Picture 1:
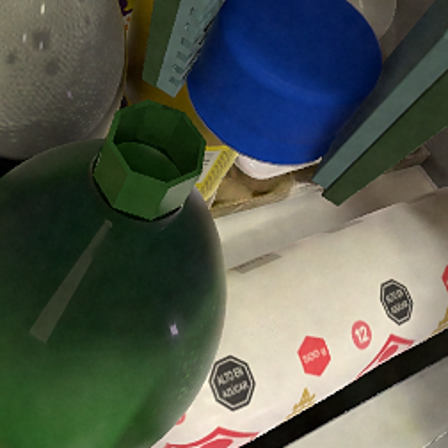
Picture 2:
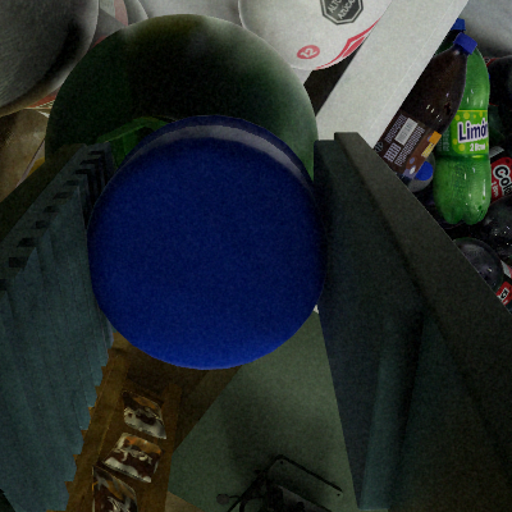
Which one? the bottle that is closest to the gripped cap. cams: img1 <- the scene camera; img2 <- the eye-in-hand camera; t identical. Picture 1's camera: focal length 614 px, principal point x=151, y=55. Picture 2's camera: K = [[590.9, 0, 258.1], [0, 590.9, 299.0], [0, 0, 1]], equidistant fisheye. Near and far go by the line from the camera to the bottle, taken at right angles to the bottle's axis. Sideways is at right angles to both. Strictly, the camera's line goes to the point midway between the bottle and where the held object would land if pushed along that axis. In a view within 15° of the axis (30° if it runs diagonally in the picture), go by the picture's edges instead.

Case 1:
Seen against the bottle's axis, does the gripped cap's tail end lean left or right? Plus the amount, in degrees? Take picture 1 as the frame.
1° left
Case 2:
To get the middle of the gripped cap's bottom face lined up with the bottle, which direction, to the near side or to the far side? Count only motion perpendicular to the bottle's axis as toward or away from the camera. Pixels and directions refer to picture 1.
Far side
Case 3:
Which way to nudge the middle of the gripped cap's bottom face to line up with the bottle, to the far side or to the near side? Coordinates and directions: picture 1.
Far side
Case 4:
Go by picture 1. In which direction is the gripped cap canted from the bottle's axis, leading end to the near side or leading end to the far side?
Far side
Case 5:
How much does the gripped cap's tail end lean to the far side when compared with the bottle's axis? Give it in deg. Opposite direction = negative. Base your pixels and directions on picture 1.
-5
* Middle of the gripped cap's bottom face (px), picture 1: x=265, y=93
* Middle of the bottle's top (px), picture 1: x=157, y=141
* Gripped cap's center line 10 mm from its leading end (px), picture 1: x=285, y=60
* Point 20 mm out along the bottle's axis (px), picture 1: x=183, y=88
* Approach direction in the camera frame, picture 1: [-0.27, 0.67, 0.69]
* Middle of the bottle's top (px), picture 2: x=142, y=180
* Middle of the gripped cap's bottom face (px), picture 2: x=211, y=222
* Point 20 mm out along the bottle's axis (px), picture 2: x=124, y=194
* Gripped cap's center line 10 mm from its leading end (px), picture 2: x=208, y=243
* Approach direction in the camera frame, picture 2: [-0.04, -0.31, 0.95]
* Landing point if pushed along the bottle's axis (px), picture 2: x=218, y=191
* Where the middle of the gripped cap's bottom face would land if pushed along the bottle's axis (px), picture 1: x=206, y=187
